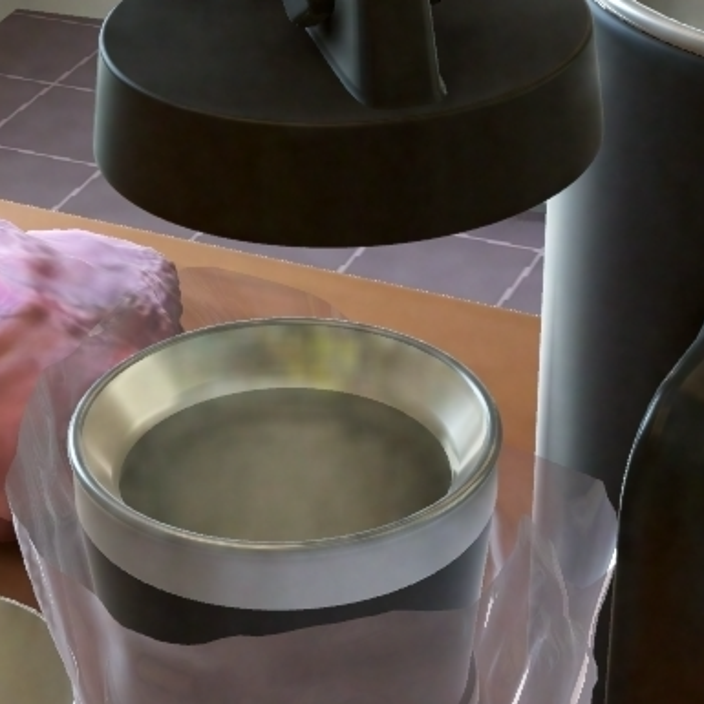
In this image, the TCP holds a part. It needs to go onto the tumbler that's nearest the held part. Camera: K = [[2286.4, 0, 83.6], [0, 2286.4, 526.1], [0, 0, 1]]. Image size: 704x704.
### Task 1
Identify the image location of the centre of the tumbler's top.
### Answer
[282, 422]
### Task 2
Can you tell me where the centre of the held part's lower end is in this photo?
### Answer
[345, 131]
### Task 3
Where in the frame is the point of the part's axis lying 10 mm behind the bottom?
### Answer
[344, 67]
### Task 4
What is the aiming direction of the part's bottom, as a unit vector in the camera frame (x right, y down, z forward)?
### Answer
[0.08, 0.82, 0.56]
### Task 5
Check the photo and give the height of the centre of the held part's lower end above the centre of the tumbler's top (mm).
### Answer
50.8
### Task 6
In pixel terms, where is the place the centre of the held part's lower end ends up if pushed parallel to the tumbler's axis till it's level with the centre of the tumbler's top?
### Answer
[347, 422]
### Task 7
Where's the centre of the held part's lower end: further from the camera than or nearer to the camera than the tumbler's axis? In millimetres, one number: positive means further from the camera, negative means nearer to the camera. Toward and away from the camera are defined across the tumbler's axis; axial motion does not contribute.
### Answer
-0.4
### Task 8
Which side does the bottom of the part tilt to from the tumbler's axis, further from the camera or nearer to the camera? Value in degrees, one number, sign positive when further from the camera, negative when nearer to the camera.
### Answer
0
